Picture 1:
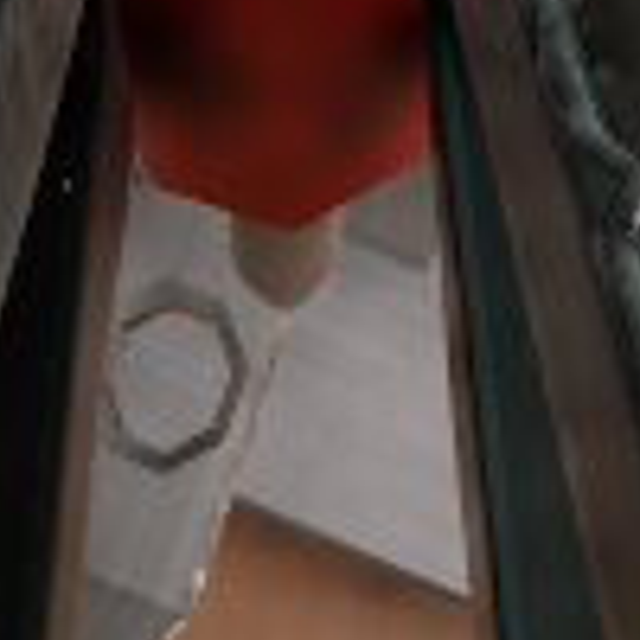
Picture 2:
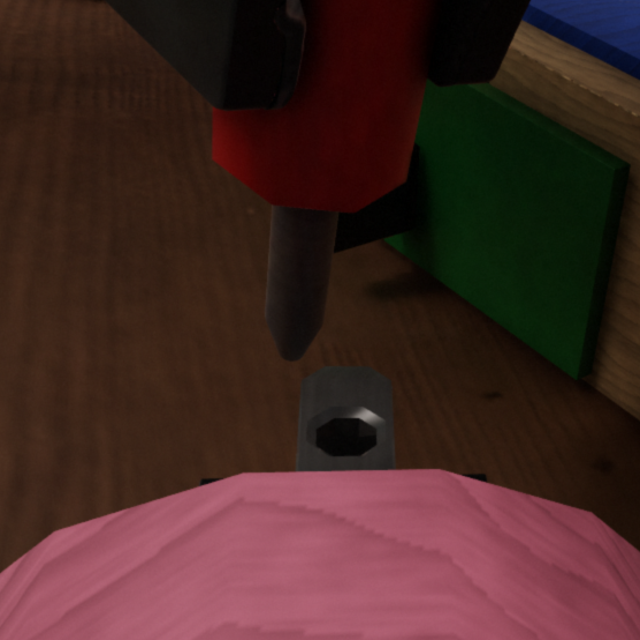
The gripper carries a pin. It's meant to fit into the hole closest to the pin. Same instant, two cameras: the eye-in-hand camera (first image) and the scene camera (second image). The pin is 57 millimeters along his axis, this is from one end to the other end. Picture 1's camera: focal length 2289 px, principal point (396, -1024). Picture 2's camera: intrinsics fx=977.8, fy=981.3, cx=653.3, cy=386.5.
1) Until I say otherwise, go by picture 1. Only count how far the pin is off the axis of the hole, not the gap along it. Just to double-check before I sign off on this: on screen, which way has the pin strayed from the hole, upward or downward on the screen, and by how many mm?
Upward, 3.2 mm
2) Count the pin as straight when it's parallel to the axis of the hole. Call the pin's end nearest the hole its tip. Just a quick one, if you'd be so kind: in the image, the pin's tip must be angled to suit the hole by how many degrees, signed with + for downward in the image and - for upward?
-16°
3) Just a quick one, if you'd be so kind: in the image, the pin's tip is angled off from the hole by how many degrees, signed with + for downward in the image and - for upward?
+16°
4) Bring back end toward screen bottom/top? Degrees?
Toward screen bottom, 16°
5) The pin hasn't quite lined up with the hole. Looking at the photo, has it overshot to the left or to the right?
It has overshot to the right.
